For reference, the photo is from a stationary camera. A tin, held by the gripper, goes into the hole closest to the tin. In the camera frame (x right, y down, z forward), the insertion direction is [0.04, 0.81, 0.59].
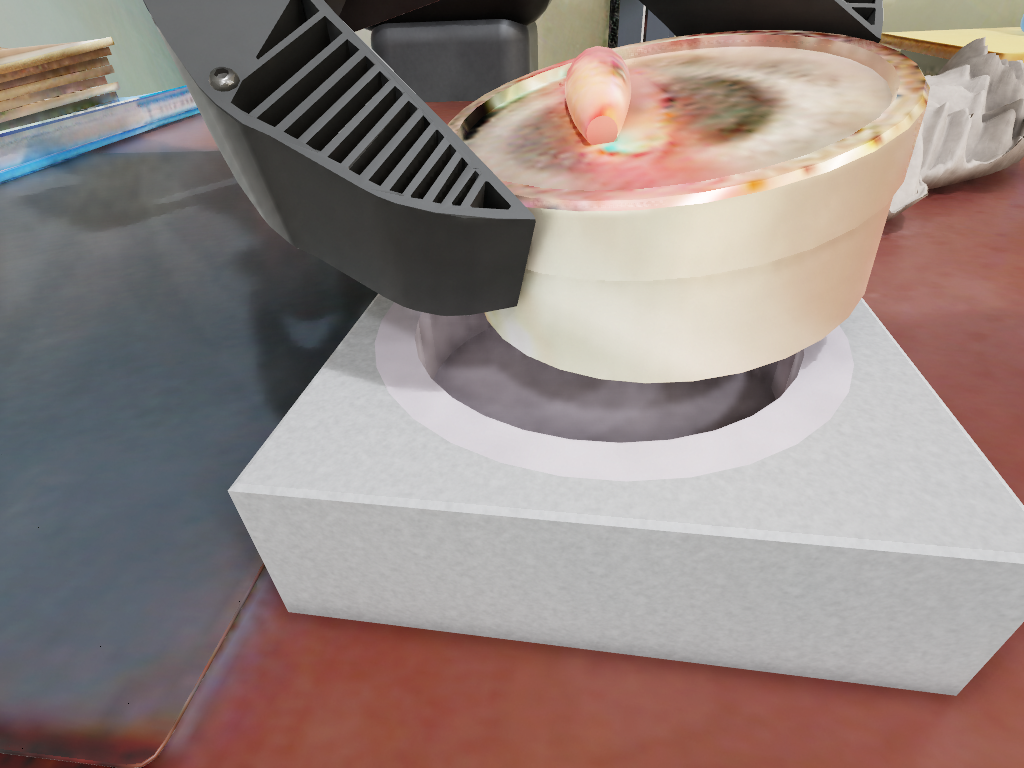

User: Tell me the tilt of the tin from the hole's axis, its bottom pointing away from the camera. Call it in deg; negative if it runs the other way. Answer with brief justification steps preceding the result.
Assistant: If it were straight, the tin would be seen about 67° from end-on
It's seen about 58° from end-on
Its top leans 67 - 58 = 9° toward the camera, so its bottom points away from the camera
=> 9
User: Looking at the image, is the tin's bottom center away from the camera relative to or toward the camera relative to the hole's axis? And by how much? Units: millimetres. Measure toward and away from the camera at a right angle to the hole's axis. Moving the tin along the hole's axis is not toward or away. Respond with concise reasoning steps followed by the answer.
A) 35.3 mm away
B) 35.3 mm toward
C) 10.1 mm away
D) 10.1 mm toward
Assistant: Bottom at (656, 261), hole at (600, 317)
Gap along the axis ≈ 8.9 mm
Pushed straight in, it lands at (652, 298)
Its miss has a component of 22.2 px away from the camera
Scale that way ≈ 2.19 px/mm
Offset = 22.2 / 2.19 = 10.1 mm
=> C
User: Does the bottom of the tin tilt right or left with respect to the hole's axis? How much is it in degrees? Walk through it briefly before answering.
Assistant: Bottom at (656, 261)
30 mm back along its center line: (655, 112)
If it were straight, that would be at (675, 104)
The difference has a component of 20.1 px left
At about 5.78 px/mm, that's 20.1 / 5.78 = 3.5 mm
Its top leans asin(3.5 / 30) = 7° that way, so its bottom points right
=> right, 7°
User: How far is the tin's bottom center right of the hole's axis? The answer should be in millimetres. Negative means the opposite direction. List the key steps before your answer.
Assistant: Bottom at (656, 261), hole at (600, 317)
Gap along the axis ≈ 8.9 mm
Pushed straight in, it lands at (652, 298)
Its miss has a component of 49.8 px right
Scale that way ≈ 4.7 px/mm
Offset = 49.8 / 4.7 = 10.6 mm
=> 10.6
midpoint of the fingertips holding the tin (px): (754, 234)
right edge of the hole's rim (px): (800, 330)
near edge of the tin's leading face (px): (657, 387)
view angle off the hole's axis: 61°
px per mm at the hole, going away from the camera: 2.3
